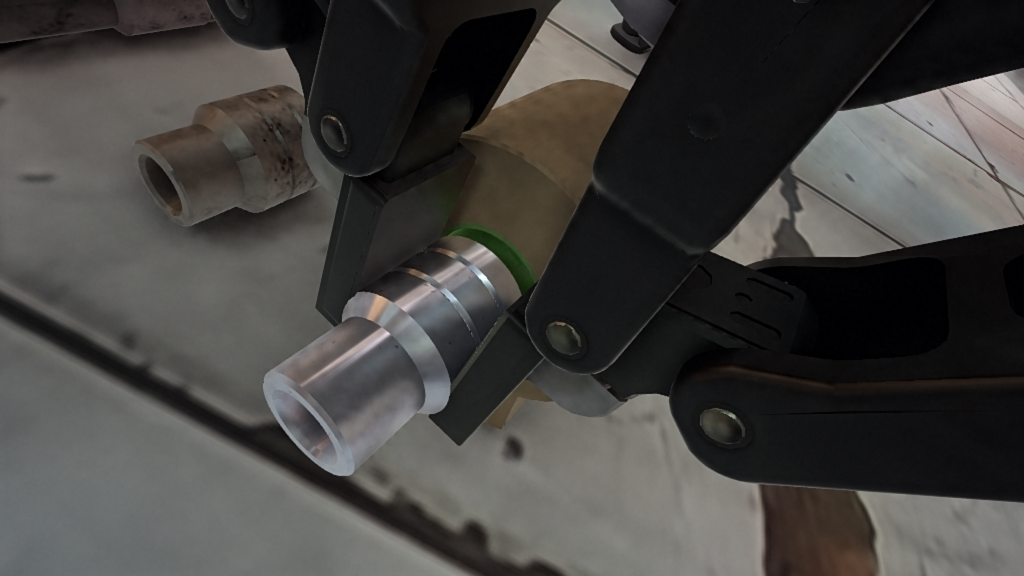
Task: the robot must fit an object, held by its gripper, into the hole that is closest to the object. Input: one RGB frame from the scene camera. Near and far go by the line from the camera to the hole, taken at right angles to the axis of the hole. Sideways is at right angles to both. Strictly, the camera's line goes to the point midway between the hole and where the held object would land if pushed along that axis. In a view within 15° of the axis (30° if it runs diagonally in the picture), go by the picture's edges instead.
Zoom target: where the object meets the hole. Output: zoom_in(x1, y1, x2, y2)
zoom_in(330, 80, 670, 420)
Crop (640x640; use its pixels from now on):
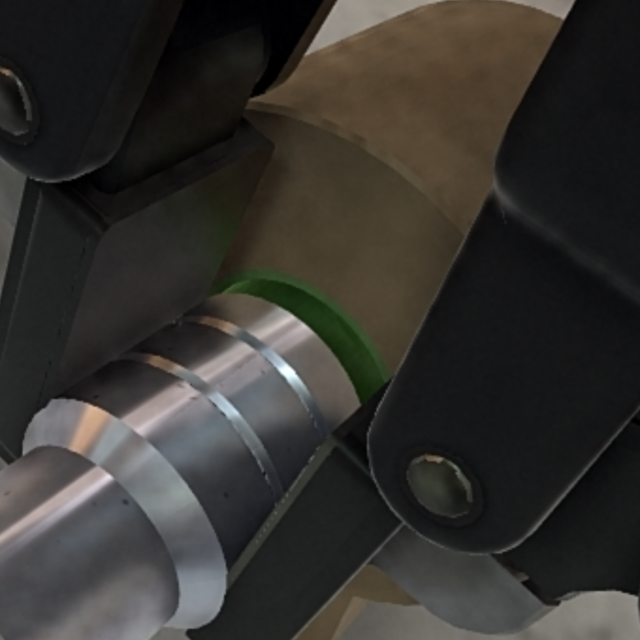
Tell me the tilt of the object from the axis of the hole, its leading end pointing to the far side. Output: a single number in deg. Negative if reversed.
0
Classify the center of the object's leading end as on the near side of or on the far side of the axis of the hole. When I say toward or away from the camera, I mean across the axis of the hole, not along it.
near side
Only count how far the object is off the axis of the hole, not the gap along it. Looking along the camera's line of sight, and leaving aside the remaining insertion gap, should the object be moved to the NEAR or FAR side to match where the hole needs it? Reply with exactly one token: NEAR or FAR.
FAR
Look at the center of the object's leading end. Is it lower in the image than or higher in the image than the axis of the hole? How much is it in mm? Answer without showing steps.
higher, 0.4 mm
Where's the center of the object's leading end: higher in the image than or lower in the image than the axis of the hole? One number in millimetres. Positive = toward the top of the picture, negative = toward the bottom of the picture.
0.4
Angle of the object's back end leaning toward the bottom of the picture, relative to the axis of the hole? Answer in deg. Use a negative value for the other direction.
0
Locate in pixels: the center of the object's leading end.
[272, 397]
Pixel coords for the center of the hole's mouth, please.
[292, 384]
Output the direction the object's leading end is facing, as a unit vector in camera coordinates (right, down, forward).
[0.56, -0.49, 0.67]
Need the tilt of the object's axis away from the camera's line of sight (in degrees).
52°
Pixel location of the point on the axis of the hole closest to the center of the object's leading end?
[262, 410]
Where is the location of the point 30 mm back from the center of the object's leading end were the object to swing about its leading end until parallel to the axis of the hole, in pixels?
[68, 565]
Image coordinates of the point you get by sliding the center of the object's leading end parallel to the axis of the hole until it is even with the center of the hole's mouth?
[302, 372]
